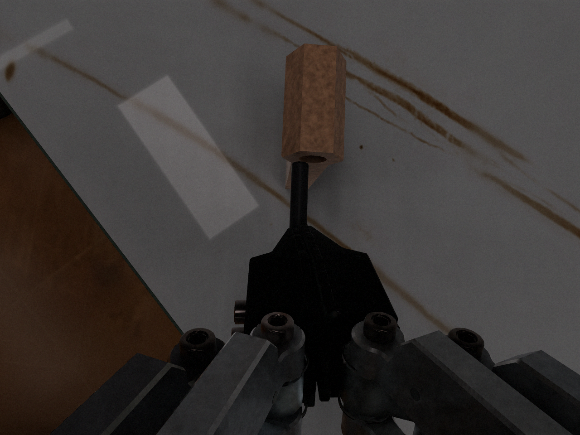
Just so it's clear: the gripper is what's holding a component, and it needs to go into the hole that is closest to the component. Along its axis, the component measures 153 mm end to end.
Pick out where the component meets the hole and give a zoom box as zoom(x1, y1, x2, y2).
zoom(260, 130, 370, 240)
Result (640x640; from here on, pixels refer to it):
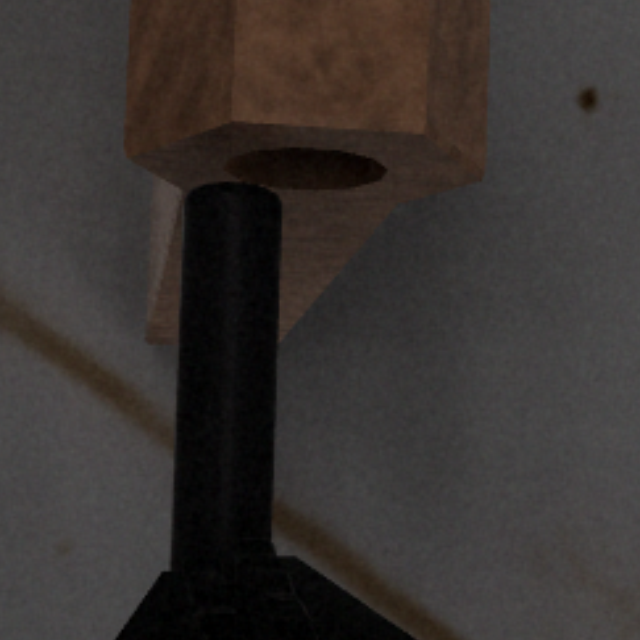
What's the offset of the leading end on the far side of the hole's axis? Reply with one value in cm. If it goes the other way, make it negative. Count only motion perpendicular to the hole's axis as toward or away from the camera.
-0.3
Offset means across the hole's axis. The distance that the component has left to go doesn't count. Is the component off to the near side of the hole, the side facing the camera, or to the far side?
near
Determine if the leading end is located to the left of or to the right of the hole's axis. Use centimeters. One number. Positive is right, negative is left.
-0.4
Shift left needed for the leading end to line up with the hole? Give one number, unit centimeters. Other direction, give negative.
-0.4
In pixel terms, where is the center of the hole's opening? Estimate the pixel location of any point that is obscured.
(305, 169)
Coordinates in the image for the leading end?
(233, 190)
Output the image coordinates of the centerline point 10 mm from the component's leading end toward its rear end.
(227, 362)
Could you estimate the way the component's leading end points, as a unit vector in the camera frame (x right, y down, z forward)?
[0.04, -0.99, 0.10]
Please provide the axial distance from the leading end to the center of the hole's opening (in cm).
0.2
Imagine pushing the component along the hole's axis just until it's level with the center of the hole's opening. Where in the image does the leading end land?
(234, 153)
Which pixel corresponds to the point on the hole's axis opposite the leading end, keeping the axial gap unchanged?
(304, 206)
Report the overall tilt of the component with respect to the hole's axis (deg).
1
